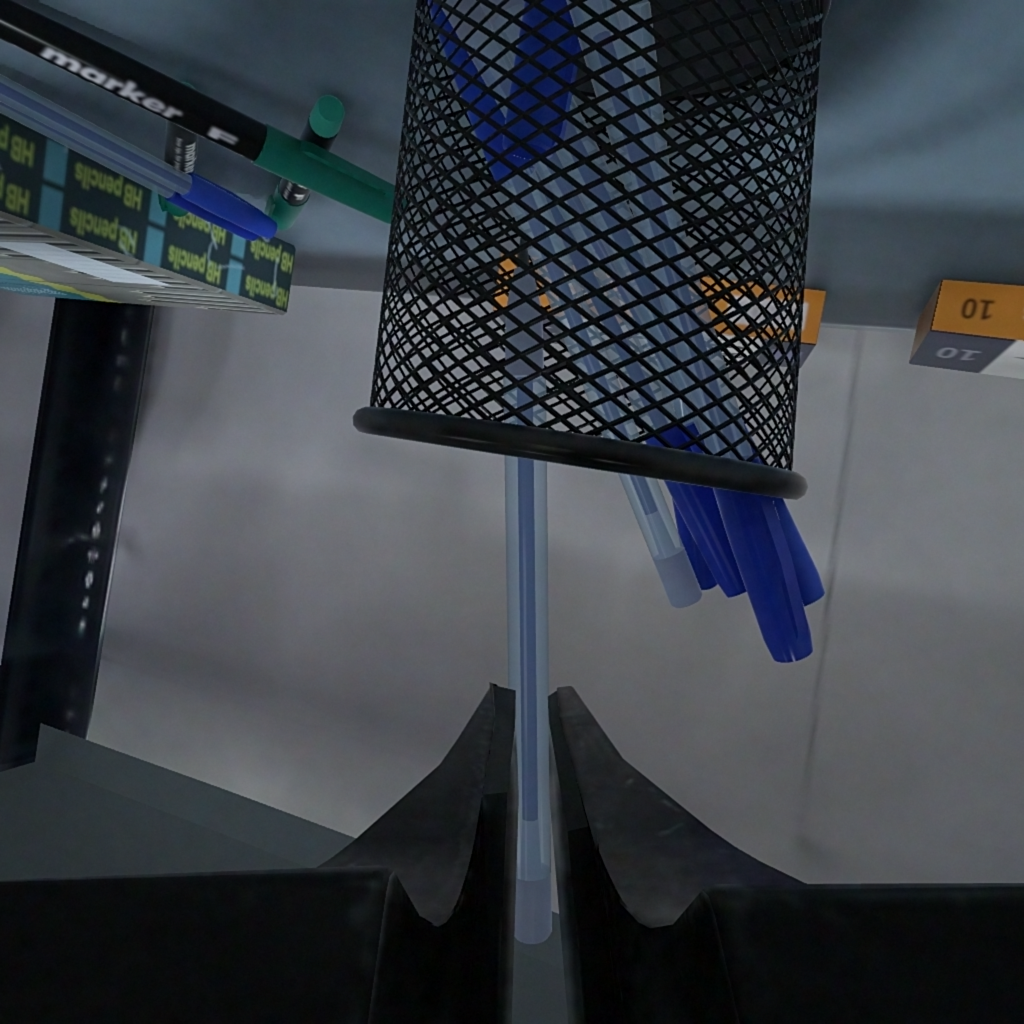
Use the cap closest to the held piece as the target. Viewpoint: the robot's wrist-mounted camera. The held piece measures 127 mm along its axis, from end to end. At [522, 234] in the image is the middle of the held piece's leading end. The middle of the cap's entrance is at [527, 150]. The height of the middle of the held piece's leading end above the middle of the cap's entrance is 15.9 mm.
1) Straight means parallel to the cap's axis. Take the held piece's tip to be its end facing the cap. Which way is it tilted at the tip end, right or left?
left
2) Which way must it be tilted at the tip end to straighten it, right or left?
right
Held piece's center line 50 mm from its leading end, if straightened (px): [479, 514]
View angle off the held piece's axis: 75 degrees
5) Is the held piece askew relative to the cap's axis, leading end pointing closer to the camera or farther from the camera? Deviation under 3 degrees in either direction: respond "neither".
neither
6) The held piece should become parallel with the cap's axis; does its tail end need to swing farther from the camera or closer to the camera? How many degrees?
Farther, 1 degree
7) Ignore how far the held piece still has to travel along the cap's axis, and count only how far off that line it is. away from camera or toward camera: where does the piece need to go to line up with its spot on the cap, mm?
away from camera, 5 mm
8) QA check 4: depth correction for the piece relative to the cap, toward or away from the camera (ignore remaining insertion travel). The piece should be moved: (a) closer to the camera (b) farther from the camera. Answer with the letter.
b
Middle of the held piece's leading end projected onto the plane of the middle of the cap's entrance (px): [536, 141]
